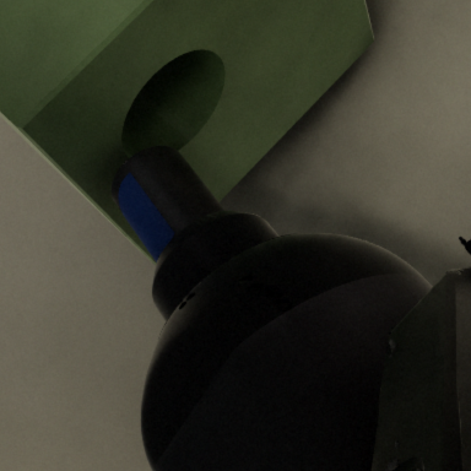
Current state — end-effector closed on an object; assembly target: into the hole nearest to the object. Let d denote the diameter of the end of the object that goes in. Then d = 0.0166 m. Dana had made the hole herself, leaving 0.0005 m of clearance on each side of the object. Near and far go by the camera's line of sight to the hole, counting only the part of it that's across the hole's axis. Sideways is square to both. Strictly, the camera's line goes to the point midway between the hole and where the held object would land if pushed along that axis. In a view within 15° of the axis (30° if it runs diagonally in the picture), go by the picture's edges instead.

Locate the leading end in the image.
x=145, y=175
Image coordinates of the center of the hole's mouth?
x=175, y=107
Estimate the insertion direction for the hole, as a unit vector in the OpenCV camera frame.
[-0.69, -0.57, 0.45]
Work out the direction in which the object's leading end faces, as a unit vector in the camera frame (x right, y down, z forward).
[-0.54, -0.62, 0.57]
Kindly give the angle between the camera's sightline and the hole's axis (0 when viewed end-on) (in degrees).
58
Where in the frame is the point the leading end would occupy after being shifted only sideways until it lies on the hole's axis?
x=191, y=121
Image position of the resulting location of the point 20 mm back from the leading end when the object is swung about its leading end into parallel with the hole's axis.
x=254, y=272
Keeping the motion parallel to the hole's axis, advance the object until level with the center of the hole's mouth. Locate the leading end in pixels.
x=130, y=161
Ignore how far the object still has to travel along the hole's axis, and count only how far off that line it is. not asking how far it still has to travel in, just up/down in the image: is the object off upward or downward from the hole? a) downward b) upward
a
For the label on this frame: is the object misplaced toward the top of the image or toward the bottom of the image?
Bottom
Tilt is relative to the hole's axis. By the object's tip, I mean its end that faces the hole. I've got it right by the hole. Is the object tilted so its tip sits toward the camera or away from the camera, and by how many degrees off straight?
Tip away from the camera, 8°
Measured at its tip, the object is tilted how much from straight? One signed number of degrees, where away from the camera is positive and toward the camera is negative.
+8°
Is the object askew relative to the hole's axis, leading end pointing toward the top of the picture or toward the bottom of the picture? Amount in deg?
9° up
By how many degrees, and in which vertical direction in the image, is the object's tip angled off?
9° up
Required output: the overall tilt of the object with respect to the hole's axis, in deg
12
